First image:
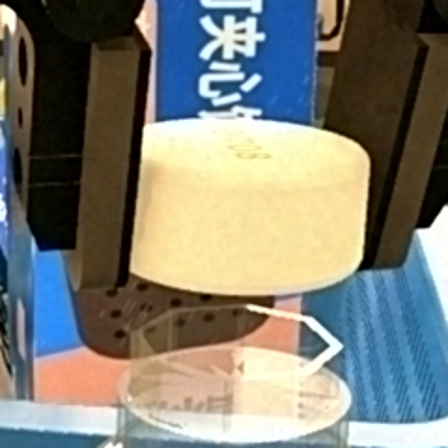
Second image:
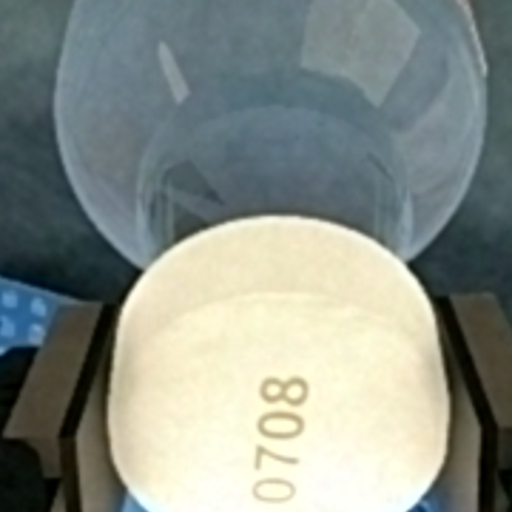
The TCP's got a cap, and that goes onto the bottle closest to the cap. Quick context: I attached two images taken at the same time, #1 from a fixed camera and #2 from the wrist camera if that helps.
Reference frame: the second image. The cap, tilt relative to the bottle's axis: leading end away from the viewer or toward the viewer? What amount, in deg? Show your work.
If it were straight, the cap would be seen about 39° from end-on
It's seen about 38° from end-on
Its back end leans 39 - 38 = 1° toward the viewer, so its leading end points away from the viewer
Answer: away, 1°
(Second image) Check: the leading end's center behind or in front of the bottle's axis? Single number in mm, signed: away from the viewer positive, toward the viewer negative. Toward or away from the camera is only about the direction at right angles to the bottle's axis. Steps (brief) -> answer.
The second image: leading end at [276, 344], bottle at [275, 265]
The first image: leading end at [234, 256], bottle at [236, 339]
Let g be the gap along the axis, d the offset away from the second image's camera, and s the offset to the right in the second image
s ≈ -0.2 mm
In the second image it looks 8.8 mm out along the axis: 0.58 g + 0.81 d = 8.8
In the first image it looks 11.9 mm out along the axis: 0.93 g + 0.34 d - 0.13 s = 11.9
Solving: g = 11.9 mm, d = 2.3 mm
Answer: 2.3
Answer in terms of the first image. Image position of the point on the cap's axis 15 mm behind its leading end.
[239, 154]
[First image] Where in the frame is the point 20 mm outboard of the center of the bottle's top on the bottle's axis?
[241, 206]
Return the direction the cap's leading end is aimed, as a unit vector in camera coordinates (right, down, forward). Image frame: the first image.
[-0.03, 0.95, 0.31]
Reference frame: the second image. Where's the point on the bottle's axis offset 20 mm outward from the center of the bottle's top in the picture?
[279, 374]
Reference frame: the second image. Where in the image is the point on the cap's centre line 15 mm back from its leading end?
[278, 433]
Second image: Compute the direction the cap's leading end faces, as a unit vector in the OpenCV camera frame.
[-0.01, -0.62, 0.78]
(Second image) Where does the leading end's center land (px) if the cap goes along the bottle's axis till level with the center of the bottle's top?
[274, 282]
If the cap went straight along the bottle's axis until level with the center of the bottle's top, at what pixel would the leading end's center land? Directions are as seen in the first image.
[231, 333]
